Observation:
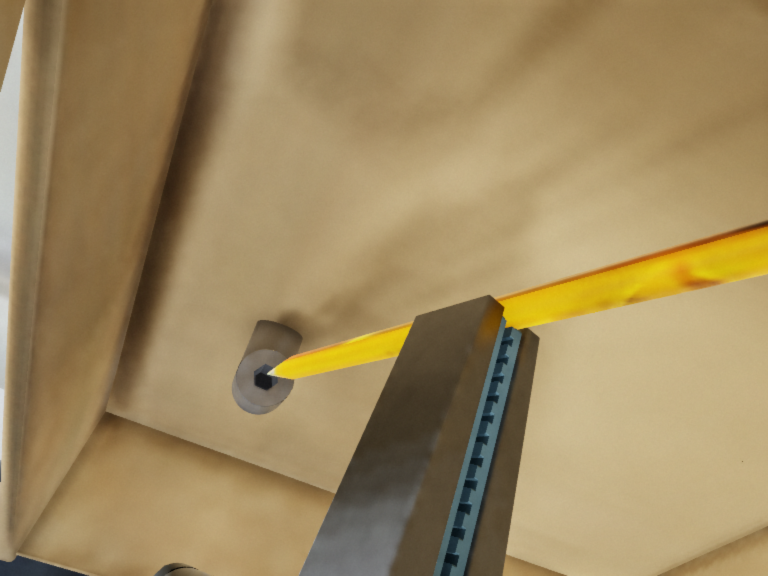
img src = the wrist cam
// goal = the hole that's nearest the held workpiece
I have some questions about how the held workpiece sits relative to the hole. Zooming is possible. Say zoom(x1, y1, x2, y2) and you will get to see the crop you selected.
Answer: zoom(210, 320, 310, 420)
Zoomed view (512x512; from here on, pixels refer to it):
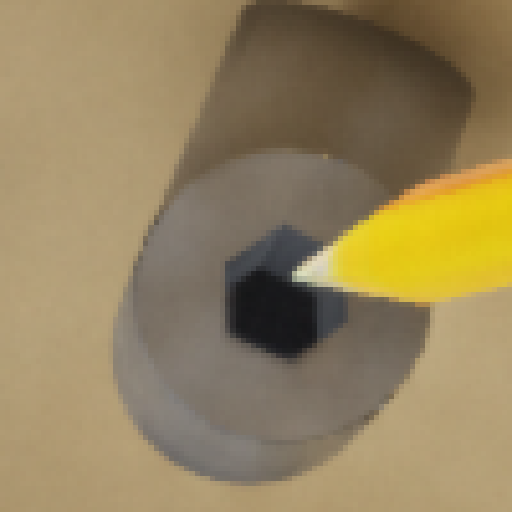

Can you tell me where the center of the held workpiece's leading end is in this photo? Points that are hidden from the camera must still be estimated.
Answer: [295, 275]

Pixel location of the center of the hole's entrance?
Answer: [286, 292]

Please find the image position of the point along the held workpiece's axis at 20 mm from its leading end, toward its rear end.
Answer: [428, 242]

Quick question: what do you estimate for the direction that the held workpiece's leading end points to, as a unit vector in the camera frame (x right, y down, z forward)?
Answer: [-0.60, 0.23, 0.76]

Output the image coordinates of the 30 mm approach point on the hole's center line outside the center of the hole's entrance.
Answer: [347, 195]

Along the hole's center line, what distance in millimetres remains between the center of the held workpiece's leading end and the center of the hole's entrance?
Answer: Hard to tell from nearly end-on: about 0 to 23 mm. A look from the side would settle it.

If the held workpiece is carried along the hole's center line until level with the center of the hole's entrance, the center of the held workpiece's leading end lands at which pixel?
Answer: [284, 293]

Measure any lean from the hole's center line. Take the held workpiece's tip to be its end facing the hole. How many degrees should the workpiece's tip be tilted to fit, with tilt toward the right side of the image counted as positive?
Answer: 19°

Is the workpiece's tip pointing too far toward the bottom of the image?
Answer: No

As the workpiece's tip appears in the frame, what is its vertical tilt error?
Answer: Tip tilted up

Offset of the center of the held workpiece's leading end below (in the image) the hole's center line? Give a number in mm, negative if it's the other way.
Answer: 0

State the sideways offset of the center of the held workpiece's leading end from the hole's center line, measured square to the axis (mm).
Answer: 0 mm
